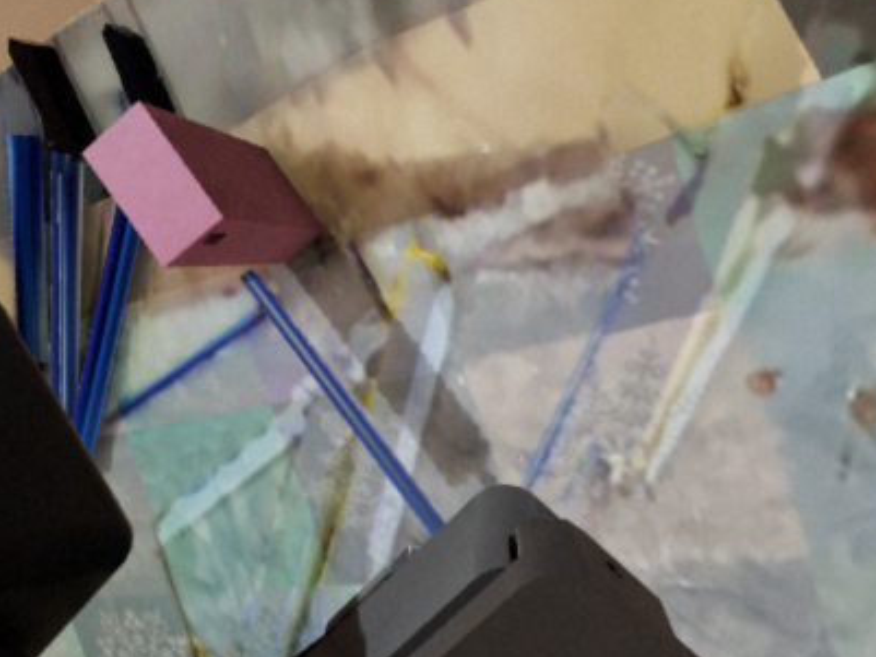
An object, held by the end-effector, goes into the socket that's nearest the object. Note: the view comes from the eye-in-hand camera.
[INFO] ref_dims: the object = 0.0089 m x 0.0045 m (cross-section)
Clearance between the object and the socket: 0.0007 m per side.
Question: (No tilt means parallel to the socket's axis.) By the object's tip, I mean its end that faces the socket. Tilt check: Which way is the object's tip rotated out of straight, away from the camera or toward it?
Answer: The tip is rotated 23° away from the camera.
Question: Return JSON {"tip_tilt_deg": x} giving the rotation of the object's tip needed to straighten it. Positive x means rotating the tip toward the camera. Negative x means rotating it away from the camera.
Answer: {"tip_tilt_deg": 23}
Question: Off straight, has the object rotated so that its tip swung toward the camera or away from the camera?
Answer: Away from the camera
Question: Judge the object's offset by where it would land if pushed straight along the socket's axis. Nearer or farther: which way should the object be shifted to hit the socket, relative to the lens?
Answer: Nearer
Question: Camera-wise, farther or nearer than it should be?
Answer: Farther
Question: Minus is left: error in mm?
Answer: 2.1 mm
